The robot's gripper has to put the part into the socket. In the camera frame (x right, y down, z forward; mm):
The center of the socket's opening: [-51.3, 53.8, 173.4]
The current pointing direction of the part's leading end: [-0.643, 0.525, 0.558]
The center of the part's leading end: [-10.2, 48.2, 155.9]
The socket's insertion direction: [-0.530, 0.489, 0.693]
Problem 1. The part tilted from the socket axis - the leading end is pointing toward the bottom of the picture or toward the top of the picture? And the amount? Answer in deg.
Down, 6°

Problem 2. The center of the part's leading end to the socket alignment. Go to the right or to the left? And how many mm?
Left, 25.5 mm

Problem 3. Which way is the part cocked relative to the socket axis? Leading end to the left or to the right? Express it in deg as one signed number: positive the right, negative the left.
-8

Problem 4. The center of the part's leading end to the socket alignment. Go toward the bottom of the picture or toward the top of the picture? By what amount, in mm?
Up, 5.5 mm
